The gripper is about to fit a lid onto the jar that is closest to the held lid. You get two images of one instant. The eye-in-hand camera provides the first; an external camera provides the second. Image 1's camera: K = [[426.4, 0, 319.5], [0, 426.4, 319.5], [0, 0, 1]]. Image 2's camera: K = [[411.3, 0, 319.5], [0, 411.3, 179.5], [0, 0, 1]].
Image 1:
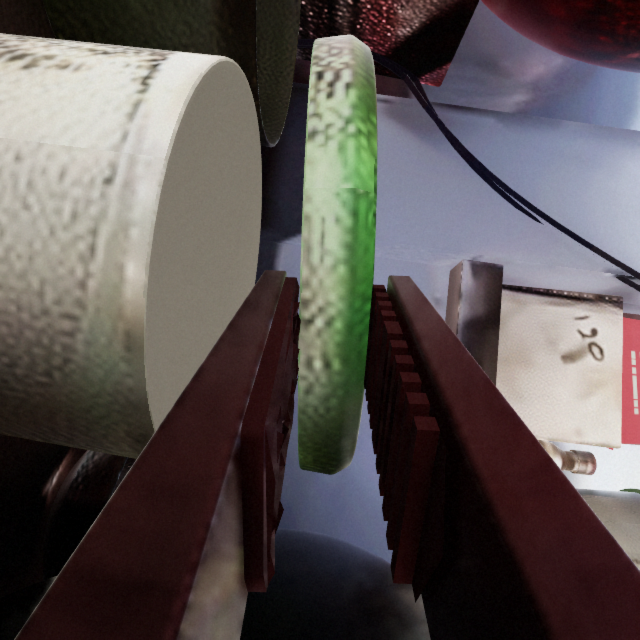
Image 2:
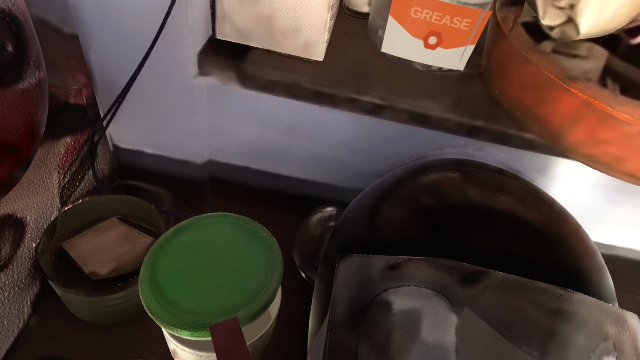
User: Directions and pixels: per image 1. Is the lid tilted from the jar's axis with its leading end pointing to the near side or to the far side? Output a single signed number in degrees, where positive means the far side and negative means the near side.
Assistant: -1
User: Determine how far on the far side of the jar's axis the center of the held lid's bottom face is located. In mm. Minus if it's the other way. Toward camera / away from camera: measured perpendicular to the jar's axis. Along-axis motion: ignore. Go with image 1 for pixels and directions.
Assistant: 4.8
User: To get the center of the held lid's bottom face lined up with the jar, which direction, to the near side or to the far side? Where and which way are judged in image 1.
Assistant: near side
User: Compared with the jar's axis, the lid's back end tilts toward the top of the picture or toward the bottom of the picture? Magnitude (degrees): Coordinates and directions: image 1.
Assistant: 6° up
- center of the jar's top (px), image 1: (225, 272)
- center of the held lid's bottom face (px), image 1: (309, 267)
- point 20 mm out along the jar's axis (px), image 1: (291, 281)
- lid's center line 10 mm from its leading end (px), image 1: (341, 268)
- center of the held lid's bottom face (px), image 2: (214, 273)
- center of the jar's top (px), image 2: (220, 291)
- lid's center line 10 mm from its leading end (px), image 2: (212, 267)
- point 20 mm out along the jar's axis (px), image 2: (220, 280)
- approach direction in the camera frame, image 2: [-0.16, 0.68, 0.72]
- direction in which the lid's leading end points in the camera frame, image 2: [-0.05, 0.69, 0.72]
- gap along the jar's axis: 24.6 mm
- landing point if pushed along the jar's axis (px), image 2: (214, 287)
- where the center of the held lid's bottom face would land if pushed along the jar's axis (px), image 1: (231, 256)
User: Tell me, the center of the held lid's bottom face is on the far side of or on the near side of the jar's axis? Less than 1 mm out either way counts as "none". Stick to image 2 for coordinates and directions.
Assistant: far side
